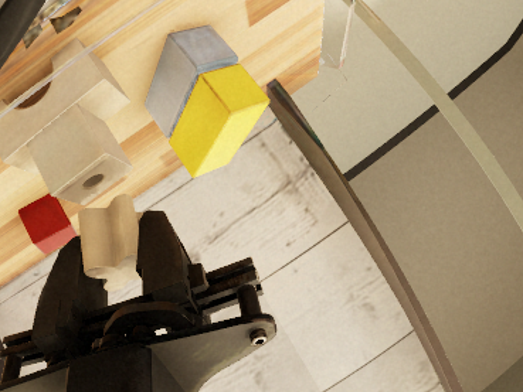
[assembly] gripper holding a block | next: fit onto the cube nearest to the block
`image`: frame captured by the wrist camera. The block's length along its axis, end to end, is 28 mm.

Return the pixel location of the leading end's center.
x=113, y=215

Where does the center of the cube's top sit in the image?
x=94, y=182

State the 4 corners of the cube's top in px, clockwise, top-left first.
x=50, y=196, x=107, y=153, x=135, y=168, x=83, y=206

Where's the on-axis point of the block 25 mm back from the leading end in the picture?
x=122, y=267

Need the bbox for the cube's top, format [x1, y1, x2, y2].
[50, 153, 135, 206]

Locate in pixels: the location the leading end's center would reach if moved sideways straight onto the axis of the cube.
x=113, y=215

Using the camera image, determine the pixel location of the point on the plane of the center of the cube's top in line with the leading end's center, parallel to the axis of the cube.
x=94, y=182

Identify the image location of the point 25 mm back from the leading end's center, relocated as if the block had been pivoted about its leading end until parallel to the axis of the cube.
x=142, y=266

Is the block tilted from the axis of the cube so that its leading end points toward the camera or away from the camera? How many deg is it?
Away, 17 deg

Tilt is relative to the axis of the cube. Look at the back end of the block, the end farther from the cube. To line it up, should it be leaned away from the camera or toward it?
Away

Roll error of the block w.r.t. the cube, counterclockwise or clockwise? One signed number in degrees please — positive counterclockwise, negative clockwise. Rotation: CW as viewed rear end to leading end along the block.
-6

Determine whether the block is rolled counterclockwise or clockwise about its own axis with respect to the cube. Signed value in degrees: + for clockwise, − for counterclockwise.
6

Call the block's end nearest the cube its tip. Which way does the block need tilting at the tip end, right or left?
Left

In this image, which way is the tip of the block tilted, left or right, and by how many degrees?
Right, 17 degrees

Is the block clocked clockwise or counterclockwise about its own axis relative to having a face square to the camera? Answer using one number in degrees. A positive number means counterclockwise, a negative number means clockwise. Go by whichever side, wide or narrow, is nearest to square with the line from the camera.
21
